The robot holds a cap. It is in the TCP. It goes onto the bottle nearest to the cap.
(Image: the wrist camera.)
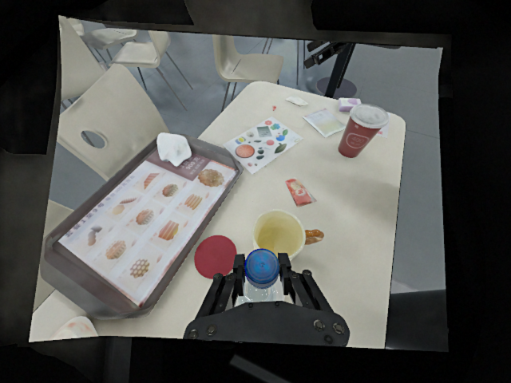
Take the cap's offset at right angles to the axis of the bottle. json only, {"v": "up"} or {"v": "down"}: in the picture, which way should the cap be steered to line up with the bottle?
{"v": "down"}
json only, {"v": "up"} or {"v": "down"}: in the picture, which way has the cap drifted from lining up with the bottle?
{"v": "up"}
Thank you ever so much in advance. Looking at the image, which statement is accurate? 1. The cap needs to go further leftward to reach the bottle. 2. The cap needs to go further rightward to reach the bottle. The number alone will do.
1
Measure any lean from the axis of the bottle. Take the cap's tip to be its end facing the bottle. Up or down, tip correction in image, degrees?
Up 10°
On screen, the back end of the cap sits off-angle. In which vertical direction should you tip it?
Down
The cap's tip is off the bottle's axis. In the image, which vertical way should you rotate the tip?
Up
